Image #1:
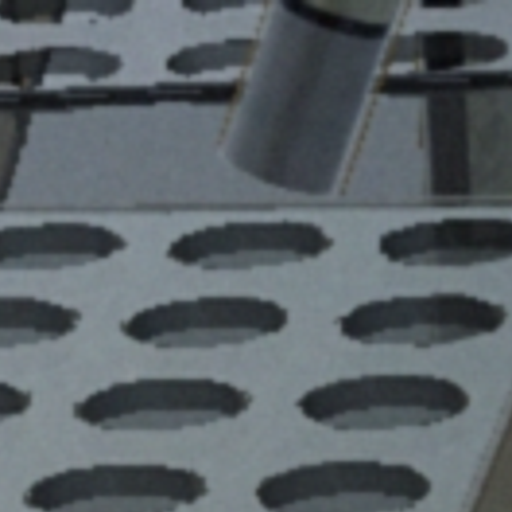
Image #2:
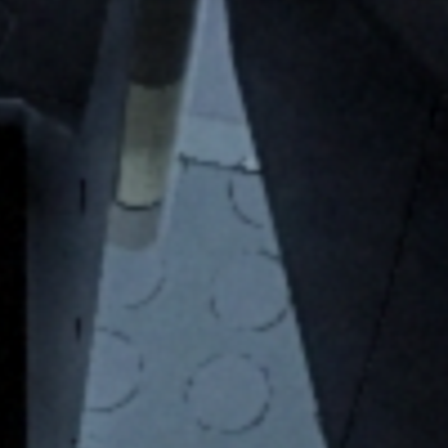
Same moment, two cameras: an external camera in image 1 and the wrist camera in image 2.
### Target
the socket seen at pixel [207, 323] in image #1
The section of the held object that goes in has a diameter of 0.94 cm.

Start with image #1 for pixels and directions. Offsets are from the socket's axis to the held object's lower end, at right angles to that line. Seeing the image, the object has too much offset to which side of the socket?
The right

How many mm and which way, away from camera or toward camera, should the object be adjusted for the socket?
1.0 mm away from the camera.

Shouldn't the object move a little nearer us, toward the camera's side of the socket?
No

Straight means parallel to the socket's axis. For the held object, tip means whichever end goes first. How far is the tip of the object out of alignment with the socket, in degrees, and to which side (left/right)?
22 degrees, left
